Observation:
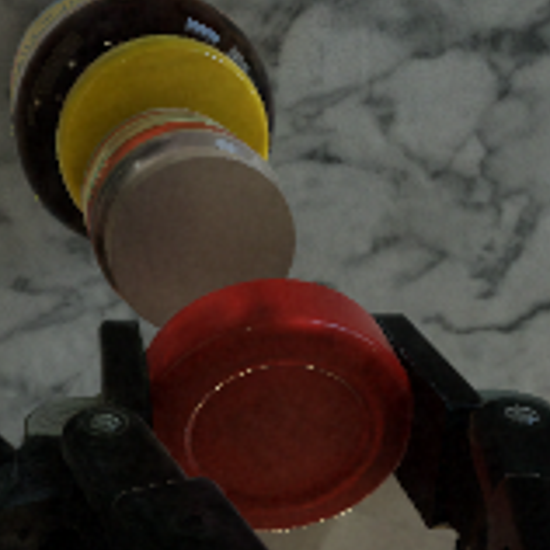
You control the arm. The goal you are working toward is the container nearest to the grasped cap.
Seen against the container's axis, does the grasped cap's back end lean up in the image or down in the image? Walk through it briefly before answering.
Leading end at [262, 385]
10 mm back along its center line: [273, 423]
If it were straight, that would be at [279, 412]
The difference has a component of 12.3 px down in the image
At about 5.55 px/mm, that's 12.3 / 5.55 = 2.2 mm
Its back end leans asin(2.2 / 10) = 13° that way, so its leading end points up in the image
=> Down
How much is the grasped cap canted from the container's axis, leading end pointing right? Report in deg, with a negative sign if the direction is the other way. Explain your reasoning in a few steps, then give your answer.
Leading end at [262, 385]
10 mm back along its center line: [273, 423]
If it were straight, that would be at [279, 412]
The difference has a component of 4.2 px left
At about 6.06 px/mm, that's 4.2 / 6.06 = 0.7 mm
Its back end leans asin(0.7 / 10) = 4° that way, so its leading end points right
=> 4
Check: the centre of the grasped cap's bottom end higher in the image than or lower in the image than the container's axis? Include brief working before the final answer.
Leading end at [262, 385], container at [203, 248]
Gap along the axis ≈ 40.0 mm
Pushed straight on, it lands at [212, 306]
Its miss has a component of 57.7 px down in the image
Scale that way ≈ 4.47 px/mm
Offset = 57.7 / 4.47 = 12.9 mm
=> Lower
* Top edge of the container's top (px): [207, 154]
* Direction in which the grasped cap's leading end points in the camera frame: [0.02, -0.51, 0.86]
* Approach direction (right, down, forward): [-0.05, -0.30, 0.95]
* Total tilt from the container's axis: 13 degrees
